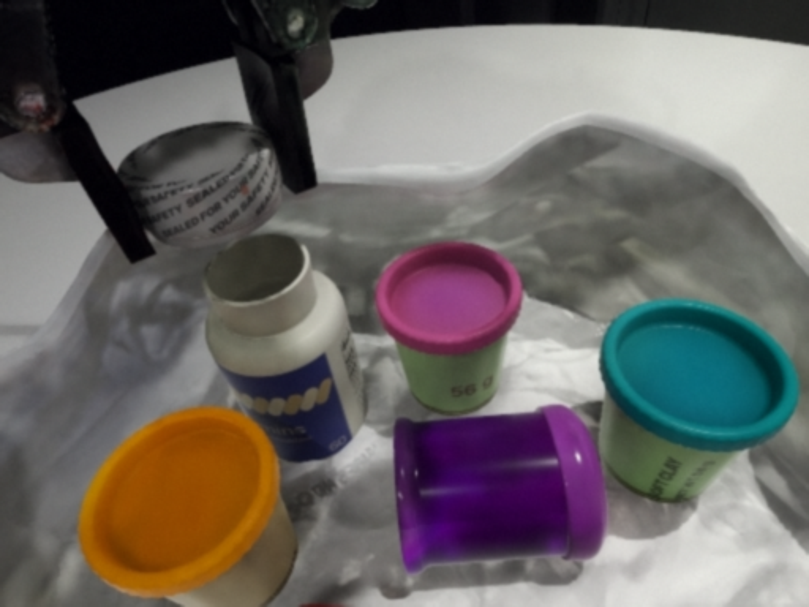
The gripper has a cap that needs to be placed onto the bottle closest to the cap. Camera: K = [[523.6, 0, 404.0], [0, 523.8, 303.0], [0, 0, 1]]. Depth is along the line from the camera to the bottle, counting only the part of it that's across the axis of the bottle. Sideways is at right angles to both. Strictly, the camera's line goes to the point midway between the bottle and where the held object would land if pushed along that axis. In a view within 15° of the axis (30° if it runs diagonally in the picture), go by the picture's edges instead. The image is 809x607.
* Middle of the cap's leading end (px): (216, 209)
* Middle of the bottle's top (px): (255, 266)
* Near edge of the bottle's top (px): (269, 299)
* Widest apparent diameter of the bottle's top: 111 px
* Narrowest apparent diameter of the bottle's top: 66 px
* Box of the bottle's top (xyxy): [201, 233, 309, 304]
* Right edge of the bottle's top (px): (306, 247)
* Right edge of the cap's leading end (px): (280, 190)
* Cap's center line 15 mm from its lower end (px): (198, 161)
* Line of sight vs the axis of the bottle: 53°
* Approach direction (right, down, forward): [0.10, 0.70, 0.70]
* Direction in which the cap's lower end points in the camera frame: [0.09, 0.73, 0.68]
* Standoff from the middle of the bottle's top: 19.3 mm
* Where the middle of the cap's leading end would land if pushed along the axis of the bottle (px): (239, 261)
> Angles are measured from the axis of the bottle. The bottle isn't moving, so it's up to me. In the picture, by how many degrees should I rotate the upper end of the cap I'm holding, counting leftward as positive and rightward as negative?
2°
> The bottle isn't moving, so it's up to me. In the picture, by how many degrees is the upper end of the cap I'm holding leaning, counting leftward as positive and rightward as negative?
-2°
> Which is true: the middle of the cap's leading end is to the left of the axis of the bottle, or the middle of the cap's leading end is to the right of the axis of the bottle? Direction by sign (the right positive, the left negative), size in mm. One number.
-4.0
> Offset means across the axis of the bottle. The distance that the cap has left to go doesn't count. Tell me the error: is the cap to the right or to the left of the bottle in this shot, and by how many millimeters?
To the left, 4.0 millimeters
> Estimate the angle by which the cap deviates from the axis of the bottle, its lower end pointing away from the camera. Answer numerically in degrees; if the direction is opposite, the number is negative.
-2
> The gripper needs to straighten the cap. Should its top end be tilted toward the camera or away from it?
toward
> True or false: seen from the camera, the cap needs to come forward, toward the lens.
True
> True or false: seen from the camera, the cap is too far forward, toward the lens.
False
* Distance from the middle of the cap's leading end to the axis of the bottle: 6.7 mm
